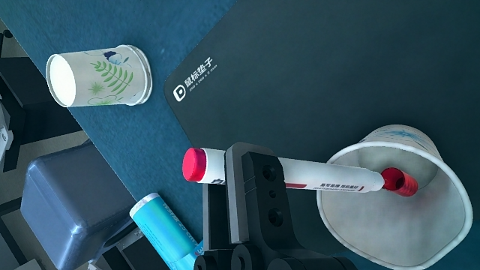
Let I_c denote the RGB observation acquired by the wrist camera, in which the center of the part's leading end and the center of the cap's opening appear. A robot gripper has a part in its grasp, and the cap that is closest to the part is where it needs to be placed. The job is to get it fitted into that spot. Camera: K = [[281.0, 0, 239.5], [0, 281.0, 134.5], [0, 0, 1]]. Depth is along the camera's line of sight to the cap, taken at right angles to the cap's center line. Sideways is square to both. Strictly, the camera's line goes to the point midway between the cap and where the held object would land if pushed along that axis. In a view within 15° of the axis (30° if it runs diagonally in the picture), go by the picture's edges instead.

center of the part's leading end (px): (386, 182)
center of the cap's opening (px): (391, 178)
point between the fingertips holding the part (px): (238, 172)
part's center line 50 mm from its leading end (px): (334, 177)
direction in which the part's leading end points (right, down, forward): [0.84, 0.14, 0.52]
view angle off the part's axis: 30 degrees
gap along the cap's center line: 7 mm
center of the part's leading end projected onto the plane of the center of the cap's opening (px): (390, 184)
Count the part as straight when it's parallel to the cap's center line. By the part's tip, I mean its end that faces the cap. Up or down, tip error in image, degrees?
Up 11°
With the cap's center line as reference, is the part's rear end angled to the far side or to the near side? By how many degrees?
far side, 8 degrees
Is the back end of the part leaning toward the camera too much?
No
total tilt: 14 degrees
